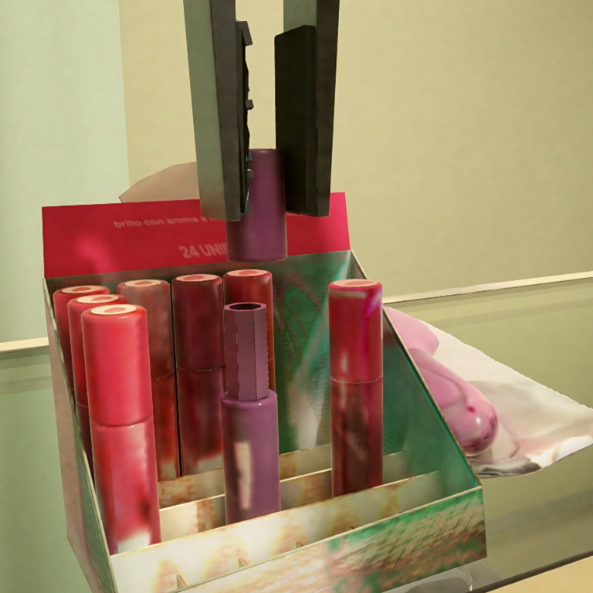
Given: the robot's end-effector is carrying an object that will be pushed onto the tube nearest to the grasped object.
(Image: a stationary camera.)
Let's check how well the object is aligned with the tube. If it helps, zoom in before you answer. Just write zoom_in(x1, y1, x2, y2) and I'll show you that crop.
zoom_in(150, 120, 390, 360)
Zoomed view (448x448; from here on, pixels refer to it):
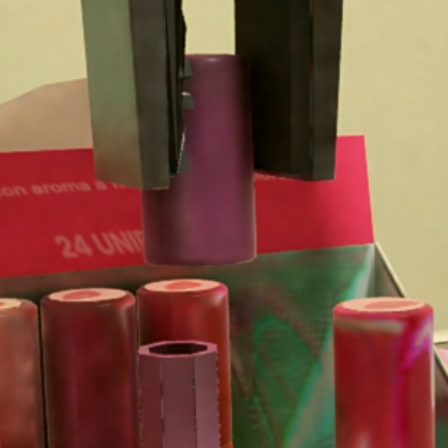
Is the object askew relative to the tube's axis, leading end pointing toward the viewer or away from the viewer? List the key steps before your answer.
If it were straight, the object would be seen about 82° from end-on
It's seen about 85° from end-on
Its rear end leans 85 - 82 = 3° away from the viewer, so its leading end points toward the viewer
So: toward
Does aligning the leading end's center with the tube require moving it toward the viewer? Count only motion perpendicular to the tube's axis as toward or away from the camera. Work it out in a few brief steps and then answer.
Leading end at [200, 261], tube at [177, 348]
Gap along the axis ≈ 14.2 mm
Pushed straight on, it lands at [203, 353]
Its miss has a component of 6.2 px toward the viewer
Scale that way ≈ 1.31 px/mm
Offset = 6.2 / 1.31 = 4.7 mm
So: no
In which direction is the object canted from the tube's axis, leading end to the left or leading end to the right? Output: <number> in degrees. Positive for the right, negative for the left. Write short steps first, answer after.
Leading end at [200, 261]
30 mm back along its center line: [191, 58]
If it were straight, that would be at [193, 57]
The difference has a component of 1.1 px to the left
At about 6.83 px/mm, that's 1.1 / 6.83 = 0.2 mm
Its rear end leans asin(0.2 / 30) = 0° that way
So: 0
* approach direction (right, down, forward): [0.02, 0.98, 0.19]
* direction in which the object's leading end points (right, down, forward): [0.03, 0.99, 0.14]
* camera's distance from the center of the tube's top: 20.8 cm
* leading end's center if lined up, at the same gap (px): [174, 257]
